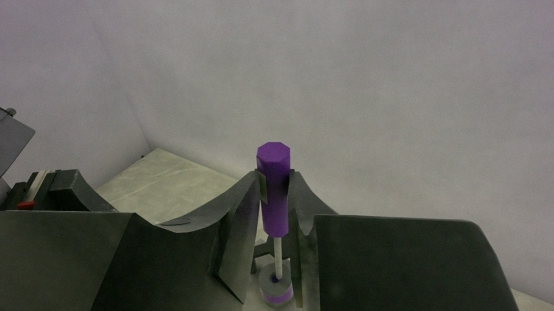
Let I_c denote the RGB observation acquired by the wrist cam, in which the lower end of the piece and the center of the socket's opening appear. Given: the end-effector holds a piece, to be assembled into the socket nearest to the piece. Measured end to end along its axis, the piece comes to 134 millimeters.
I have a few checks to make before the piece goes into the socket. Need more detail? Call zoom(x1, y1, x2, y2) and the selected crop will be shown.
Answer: zoom(230, 211, 330, 311)
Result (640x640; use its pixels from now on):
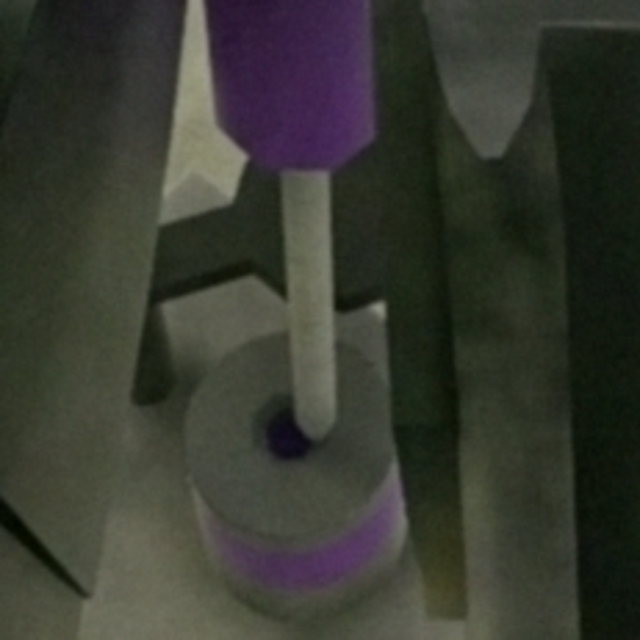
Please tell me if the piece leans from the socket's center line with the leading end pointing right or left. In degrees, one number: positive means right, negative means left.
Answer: -3
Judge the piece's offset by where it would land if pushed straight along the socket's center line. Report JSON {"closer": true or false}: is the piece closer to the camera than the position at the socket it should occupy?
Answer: {"closer": true}
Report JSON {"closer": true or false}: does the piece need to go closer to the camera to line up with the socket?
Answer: {"closer": false}
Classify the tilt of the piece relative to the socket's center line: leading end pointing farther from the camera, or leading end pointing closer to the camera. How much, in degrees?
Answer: 3° farther
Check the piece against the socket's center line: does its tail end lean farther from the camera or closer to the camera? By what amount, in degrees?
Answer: 3° closer
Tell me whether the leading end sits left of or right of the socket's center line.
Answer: right
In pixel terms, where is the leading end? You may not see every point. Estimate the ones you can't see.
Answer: (316, 430)
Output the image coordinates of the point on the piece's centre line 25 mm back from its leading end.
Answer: (311, 330)
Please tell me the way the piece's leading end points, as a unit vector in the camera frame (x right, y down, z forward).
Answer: [0.03, 0.77, 0.64]
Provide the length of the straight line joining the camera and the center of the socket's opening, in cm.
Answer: 24.6 cm
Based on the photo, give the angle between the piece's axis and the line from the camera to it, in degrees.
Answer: 26
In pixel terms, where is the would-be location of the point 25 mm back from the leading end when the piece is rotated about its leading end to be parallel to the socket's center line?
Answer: (300, 323)
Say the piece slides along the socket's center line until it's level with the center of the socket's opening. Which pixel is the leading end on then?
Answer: (317, 440)
